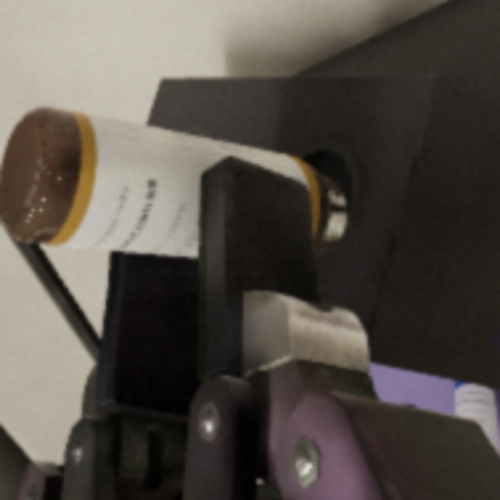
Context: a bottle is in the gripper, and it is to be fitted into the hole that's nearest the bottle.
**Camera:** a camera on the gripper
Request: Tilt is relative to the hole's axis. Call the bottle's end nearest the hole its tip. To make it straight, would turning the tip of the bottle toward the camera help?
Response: Yes

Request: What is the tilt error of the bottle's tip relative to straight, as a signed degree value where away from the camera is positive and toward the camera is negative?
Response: +5°

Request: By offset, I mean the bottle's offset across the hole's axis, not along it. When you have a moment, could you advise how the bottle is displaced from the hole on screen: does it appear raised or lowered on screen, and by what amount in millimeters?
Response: Lowered, 3.3 mm

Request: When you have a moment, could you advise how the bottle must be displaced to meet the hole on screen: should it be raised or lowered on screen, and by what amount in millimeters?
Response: Raised, 3.3 mm

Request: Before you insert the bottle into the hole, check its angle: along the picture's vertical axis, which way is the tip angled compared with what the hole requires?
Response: Up

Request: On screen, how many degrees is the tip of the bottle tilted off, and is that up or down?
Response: 7°, up

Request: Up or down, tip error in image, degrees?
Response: Up 7°

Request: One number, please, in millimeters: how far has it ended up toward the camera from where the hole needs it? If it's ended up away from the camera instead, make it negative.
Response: +17.0 mm
